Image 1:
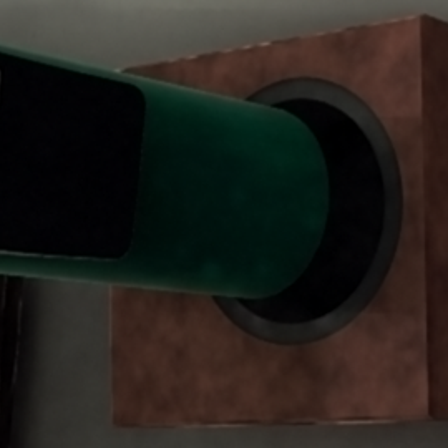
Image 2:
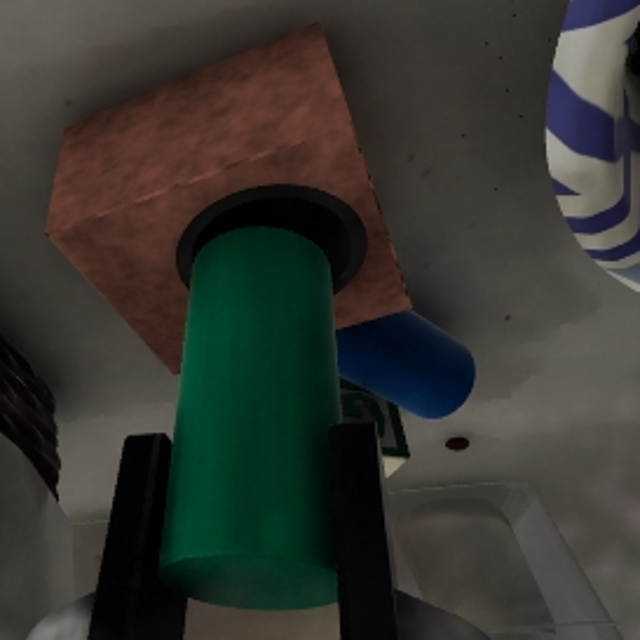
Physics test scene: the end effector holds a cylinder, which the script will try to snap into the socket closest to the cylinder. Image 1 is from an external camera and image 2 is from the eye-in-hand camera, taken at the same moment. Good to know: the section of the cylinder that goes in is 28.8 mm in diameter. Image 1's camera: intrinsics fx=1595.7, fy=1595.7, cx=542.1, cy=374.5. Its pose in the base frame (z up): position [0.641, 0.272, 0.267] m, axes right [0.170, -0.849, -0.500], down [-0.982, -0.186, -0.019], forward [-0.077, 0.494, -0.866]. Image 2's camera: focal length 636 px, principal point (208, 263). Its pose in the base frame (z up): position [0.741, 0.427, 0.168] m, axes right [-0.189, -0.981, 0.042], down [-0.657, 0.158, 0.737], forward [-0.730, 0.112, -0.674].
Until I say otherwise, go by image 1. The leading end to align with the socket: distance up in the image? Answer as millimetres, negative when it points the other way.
-0.3
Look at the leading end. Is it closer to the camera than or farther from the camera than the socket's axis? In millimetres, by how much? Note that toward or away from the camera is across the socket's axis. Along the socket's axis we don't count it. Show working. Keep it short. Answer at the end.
Image 1: leading end at (261, 203), socket at (293, 211)
Image 2: leading end at (260, 273), socket at (271, 257)
Let g be the gap along the axis, d the offset away from image 1's camera, and s the offset downward in image 1
s ≈ -0.3 mm
In image 1 it looks 4.7 mm out along the axis: 0.64 g + 0.77 d = 4.7
In image 2 it looks -2.6 mm across the axis (right is positive): -1.0 d + 0.02 s = -2.6
Solving: g = 4.2 mm, d = 2.6 mm
So: 2.6 mm farther
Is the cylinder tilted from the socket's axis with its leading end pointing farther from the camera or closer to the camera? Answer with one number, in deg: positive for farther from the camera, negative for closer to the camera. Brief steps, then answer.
Leading end at (261, 203)
20 mm back along its center line: (157, 185)
If it were straight, that would be at (168, 187)
The difference has a component of 12.2 px farther from the camera
At about 5.29 px/mm, that's 12.2 / 5.29 = 2.3 mm
Its rear end leans asin(2.3 / 20) = 7° that way, so its leading end points closer to the camera
So: -7
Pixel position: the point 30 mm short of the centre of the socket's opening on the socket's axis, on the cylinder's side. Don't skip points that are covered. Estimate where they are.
(152, 187)
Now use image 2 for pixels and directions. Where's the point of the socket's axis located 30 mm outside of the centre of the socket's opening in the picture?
(289, 378)
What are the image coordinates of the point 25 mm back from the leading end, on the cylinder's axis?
(258, 377)
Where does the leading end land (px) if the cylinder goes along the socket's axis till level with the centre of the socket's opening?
(258, 258)
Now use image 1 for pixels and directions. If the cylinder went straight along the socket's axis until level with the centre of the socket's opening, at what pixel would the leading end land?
(280, 206)
